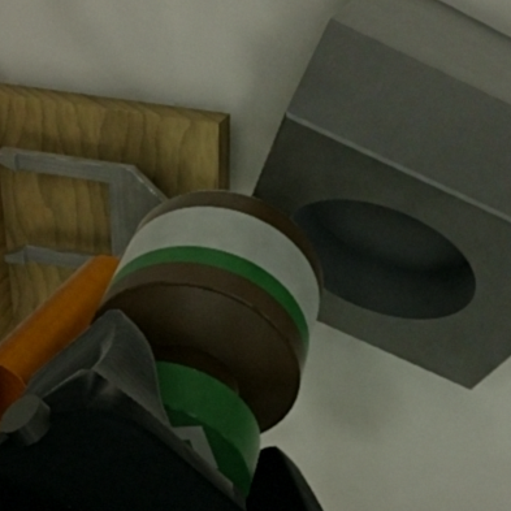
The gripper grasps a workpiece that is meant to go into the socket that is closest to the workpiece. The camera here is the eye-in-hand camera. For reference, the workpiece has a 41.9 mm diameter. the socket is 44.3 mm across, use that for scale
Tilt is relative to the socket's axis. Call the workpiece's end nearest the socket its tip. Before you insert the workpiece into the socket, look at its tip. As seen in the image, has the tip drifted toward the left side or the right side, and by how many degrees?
The left side, 5 degrees
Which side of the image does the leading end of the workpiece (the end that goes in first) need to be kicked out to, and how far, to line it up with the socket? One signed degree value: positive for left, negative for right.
-5°
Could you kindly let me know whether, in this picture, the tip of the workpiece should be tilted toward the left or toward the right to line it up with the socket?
The tip should be tilted toward the right.
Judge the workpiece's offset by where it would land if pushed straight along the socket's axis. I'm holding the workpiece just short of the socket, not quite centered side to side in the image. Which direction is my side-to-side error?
Leftward.
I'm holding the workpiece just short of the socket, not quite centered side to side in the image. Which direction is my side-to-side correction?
Rightward.
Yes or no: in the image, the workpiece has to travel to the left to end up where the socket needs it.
No
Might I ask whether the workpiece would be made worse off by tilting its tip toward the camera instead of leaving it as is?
No
